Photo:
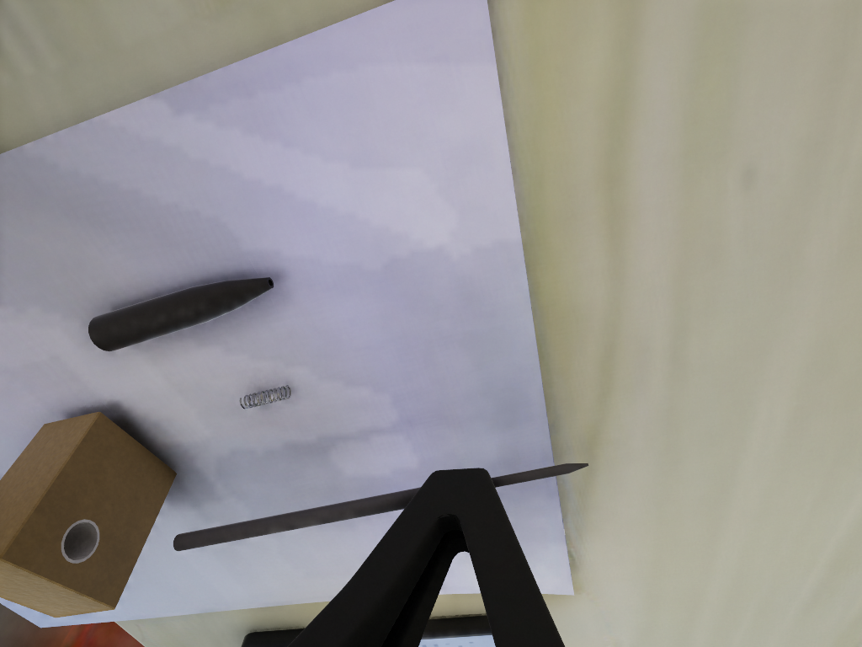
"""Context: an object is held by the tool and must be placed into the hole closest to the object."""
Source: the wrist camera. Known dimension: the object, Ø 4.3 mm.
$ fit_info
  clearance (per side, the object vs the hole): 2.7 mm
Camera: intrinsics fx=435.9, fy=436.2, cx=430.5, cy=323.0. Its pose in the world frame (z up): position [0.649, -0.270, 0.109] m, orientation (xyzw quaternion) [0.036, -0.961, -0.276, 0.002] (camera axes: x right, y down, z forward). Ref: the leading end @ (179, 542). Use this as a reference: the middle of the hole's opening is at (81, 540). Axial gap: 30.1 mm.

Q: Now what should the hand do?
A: Shift the object 4.7 mm up in the image and 2.6 mm closer to the camera. Then guide it straight in.

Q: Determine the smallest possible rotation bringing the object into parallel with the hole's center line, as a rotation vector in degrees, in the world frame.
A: [0, 1, -1]

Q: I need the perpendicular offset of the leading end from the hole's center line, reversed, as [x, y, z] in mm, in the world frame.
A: [1.7, -4.7, -2.1]

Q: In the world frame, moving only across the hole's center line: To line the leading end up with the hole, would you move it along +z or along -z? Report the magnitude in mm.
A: 2.1 mm -z

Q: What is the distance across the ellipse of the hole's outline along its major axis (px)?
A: 41

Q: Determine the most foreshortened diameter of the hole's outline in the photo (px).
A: 30

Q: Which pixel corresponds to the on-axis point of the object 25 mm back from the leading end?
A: (260, 526)

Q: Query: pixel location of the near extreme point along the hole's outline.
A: (63, 543)

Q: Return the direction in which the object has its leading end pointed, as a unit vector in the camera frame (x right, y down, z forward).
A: [-0.96, 0.24, 0.14]

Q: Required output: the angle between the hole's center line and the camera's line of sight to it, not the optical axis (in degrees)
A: 41

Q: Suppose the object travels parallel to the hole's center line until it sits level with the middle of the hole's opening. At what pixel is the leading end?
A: (87, 557)
